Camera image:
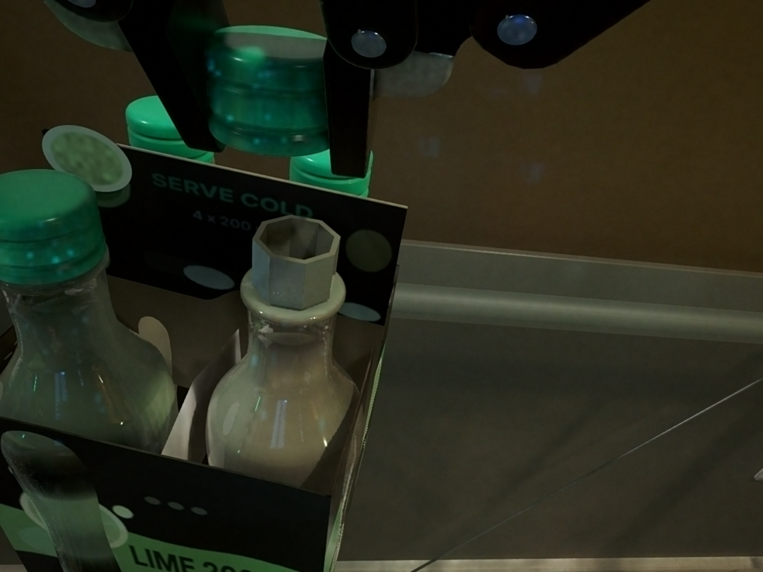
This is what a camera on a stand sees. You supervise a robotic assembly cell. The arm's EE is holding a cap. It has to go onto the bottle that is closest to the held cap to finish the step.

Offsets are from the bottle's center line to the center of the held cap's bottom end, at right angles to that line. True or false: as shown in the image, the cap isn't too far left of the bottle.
False

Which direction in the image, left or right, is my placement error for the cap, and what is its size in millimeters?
Left, 5.7 mm

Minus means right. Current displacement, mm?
5.7 mm

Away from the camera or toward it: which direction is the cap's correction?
Away from the camera.
